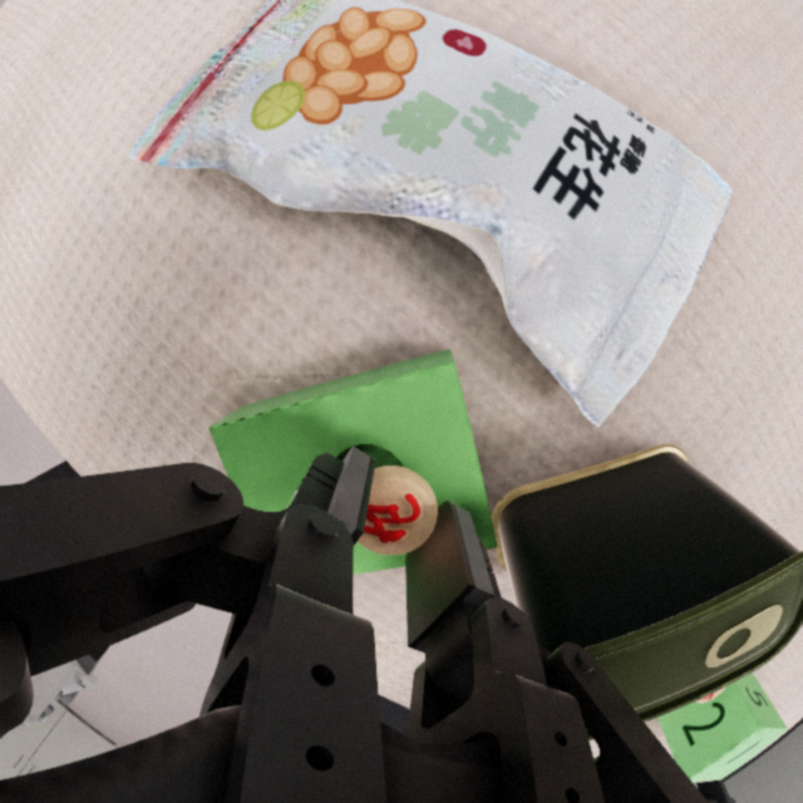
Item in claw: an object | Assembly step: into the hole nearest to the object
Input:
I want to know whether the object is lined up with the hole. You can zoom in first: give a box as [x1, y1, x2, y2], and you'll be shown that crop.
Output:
[270, 350, 490, 570]
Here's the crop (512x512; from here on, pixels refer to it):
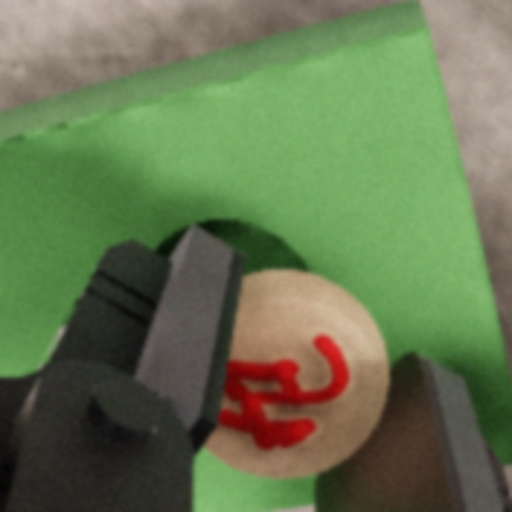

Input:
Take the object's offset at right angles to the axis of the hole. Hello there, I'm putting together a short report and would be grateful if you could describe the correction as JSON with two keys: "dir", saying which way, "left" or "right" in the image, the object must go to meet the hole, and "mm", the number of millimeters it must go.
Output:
{"dir": "left", "mm": 8.4}

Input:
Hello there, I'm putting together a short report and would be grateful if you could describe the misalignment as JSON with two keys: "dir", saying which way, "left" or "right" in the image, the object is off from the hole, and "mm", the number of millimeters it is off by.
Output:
{"dir": "right", "mm": 8.4}

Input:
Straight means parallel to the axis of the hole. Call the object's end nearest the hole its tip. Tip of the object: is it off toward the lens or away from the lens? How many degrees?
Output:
Away from the lens, 4°

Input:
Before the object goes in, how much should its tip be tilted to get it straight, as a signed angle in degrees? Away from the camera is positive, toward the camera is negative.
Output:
-4°

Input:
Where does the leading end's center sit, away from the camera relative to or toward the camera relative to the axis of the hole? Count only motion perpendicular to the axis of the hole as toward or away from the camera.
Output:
Toward

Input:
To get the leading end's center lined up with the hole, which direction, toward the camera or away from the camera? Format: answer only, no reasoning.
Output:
Away

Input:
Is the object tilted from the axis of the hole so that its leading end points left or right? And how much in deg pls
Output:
Left, 5°

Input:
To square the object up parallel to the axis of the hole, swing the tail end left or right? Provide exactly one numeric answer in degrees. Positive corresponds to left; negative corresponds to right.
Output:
5
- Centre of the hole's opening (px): (228, 305)
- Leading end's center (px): (281, 356)
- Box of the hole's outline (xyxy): [139, 219, 319, 384]
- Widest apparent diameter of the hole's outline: 182 px
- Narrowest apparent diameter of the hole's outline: 161 px
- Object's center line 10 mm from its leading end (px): (282, 395)
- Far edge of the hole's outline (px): (208, 381)
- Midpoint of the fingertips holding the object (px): (282, 395)
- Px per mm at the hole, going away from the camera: 6.4
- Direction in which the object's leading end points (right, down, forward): [-0.03, -0.20, 0.98]
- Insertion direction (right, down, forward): [0.07, -0.25, 0.97]
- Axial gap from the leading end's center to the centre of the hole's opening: 18.0 mm
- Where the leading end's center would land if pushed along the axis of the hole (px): (293, 294)
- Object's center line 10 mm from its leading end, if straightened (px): (272, 399)
